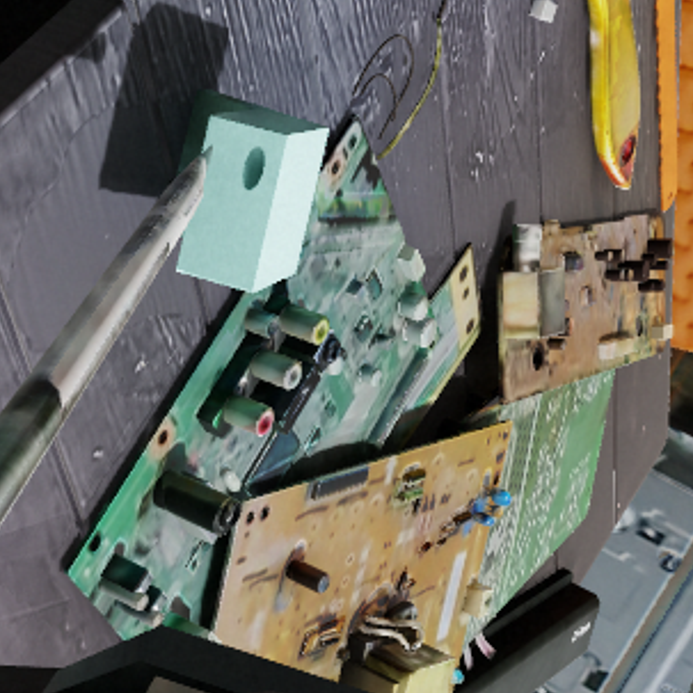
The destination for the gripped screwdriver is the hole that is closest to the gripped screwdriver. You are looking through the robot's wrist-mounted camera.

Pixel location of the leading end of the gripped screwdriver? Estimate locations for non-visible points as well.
(209, 157)
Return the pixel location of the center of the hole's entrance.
(253, 168)
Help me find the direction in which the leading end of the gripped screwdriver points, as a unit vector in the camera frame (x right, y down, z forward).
[0.13, -0.23, 0.97]
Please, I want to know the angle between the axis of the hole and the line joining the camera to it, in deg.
17 degrees
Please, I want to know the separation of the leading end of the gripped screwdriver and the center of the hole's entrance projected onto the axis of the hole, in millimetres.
11 mm
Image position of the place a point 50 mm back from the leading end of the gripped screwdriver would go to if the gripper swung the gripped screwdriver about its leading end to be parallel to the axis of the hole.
(123, 174)
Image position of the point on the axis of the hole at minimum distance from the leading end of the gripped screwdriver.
(238, 172)
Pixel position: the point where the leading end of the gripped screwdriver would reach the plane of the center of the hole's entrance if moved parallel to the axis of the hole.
(224, 154)
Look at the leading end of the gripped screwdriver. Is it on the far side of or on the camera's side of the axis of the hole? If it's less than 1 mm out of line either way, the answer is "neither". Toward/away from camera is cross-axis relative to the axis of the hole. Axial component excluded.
Far side
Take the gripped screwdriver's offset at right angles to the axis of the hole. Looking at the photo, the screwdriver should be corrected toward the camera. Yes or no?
Yes
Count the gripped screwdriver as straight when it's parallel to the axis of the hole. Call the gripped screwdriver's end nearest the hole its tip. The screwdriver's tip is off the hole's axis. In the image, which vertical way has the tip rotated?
Up
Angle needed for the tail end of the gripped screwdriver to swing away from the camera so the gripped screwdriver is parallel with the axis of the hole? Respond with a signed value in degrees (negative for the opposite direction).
9
